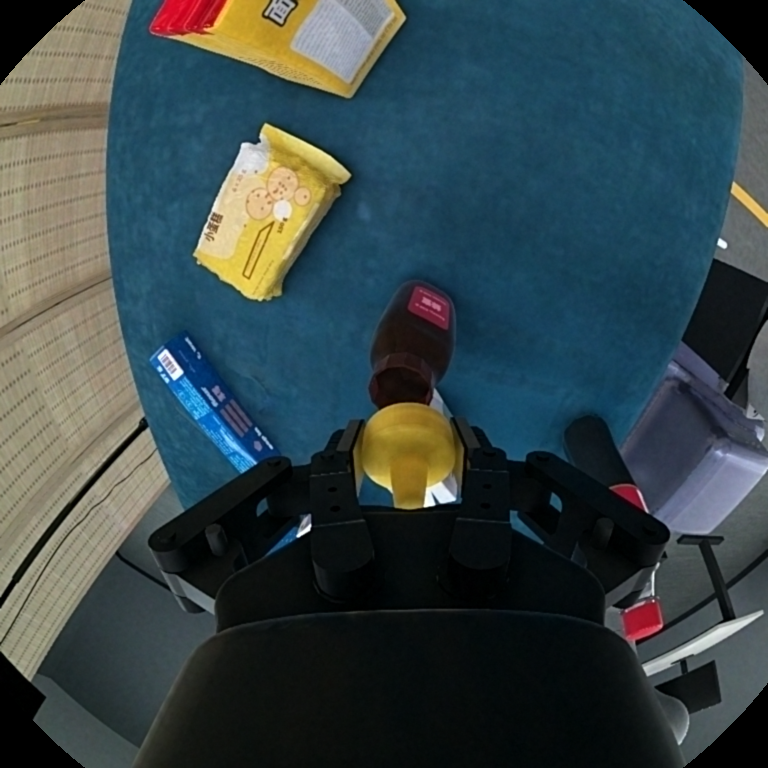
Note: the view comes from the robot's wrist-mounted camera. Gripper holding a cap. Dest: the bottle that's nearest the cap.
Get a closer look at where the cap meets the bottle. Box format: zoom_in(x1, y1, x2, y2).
zoom_in(300, 300, 560, 560)
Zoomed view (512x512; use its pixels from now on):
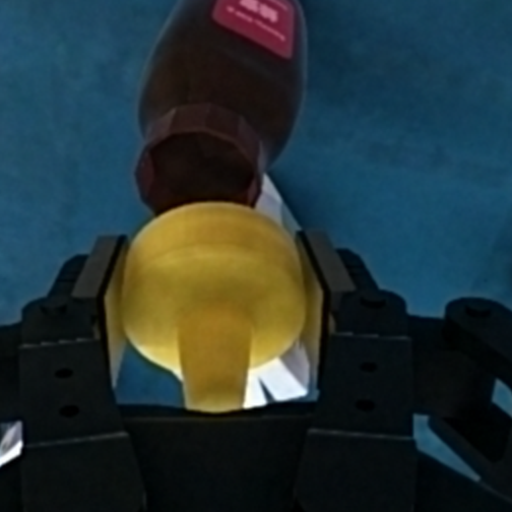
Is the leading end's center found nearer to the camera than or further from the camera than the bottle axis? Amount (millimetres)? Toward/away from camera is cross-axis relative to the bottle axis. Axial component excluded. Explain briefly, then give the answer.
Leading end at [212, 271], bottle at [197, 183]
Gap along the axis ≈ 31.4 mm
Pushed straight on, it lands at [227, 196]
Its miss has a component of 6.2 px further from the camera
Scale that way ≈ 3.03 px/mm
Offset = 6.2 / 3.03 = 2.0 mm
=> 2.0 mm further
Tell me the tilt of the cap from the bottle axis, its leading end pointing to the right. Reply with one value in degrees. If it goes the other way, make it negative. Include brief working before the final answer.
Leading end at [212, 271]
30 mm back along its center line: [215, 370]
If it were straight, that would be at [193, 366]
The difference has a component of 22.0 px to the right
At about 4.95 px/mm, that's 22.0 / 4.95 = 4.4 mm
Its tail end leans asin(4.4 / 30) = 8° that way, so its leading end points to the left
=> -8
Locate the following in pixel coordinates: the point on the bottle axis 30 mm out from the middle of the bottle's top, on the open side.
[179, 252]
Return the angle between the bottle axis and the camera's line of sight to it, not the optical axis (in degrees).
34
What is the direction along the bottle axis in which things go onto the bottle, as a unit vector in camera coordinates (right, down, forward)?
[0.18, -0.52, 0.83]
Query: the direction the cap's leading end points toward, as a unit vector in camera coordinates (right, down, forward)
[0.04, -0.55, 0.84]
